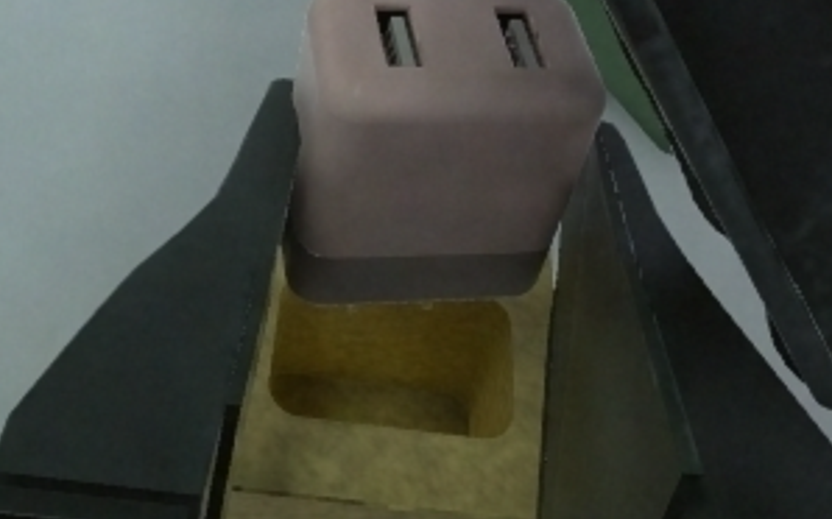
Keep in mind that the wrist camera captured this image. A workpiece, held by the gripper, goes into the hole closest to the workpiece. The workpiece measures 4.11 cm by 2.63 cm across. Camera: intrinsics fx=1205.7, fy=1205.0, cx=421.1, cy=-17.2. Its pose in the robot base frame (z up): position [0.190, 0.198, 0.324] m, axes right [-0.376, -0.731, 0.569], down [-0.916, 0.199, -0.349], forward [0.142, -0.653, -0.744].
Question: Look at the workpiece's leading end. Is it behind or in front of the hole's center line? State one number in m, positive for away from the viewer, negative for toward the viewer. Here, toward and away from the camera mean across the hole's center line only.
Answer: -0.0040
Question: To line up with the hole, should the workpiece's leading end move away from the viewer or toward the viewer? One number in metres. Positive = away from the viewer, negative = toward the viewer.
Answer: 0.0040
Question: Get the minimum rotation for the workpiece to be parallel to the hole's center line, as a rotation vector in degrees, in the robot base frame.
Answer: [-1, -2, 1]
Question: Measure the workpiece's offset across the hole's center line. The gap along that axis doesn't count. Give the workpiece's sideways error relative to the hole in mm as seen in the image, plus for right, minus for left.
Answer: -4.0 mm
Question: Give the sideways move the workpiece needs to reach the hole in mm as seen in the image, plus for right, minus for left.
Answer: +4.0 mm
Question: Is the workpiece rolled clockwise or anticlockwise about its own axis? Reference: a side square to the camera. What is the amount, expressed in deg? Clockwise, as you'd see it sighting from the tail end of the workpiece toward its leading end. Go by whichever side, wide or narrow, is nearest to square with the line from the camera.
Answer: anticlockwise, 22.1°
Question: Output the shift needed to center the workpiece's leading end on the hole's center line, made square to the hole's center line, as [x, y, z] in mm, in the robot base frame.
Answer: [-0.3, -5.6, 1.1]
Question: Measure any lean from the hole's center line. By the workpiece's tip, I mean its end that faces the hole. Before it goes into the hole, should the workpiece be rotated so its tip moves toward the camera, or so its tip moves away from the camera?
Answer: It should be rotated so its tip moves away from the camera.
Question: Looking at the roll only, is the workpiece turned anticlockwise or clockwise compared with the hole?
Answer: anticlockwise
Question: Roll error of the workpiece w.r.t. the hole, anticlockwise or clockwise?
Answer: anticlockwise
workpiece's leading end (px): x=387, y=301
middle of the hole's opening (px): x=395, y=352
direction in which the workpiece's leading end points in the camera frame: [-0.19, 0.77, 0.61]
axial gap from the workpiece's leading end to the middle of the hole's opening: 0.0198 m
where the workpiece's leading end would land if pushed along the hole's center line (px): x=368, y=363
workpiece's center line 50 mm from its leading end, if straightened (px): x=447, y=105
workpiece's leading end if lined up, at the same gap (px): x=415, y=290
